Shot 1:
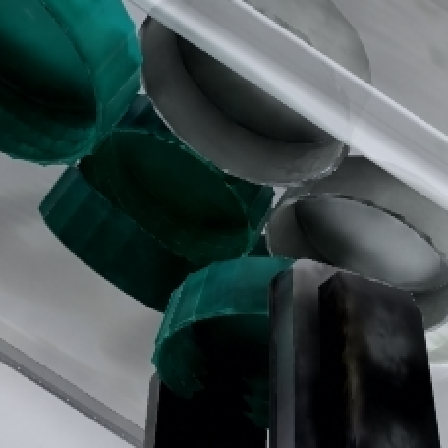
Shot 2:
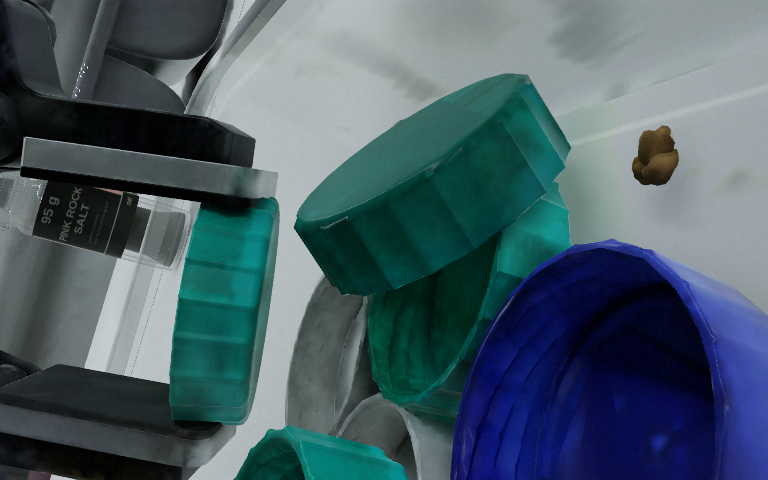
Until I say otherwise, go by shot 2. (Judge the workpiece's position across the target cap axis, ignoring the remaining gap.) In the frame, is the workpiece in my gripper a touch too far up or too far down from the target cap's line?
up
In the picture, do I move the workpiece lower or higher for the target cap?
Move it lower in the picture.
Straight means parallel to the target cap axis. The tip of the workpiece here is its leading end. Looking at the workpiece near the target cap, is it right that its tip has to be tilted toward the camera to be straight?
No
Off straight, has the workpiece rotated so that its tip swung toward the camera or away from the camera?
Toward the camera
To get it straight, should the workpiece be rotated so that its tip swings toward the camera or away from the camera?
Away from the camera
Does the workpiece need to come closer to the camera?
No.
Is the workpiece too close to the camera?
Yes.
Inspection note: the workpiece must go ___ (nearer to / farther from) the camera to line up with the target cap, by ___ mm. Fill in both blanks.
Farther from, 8.4 mm
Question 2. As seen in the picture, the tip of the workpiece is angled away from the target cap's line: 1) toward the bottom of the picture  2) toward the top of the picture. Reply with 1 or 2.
2
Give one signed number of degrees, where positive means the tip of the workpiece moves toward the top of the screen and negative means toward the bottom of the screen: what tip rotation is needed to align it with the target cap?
-6.5
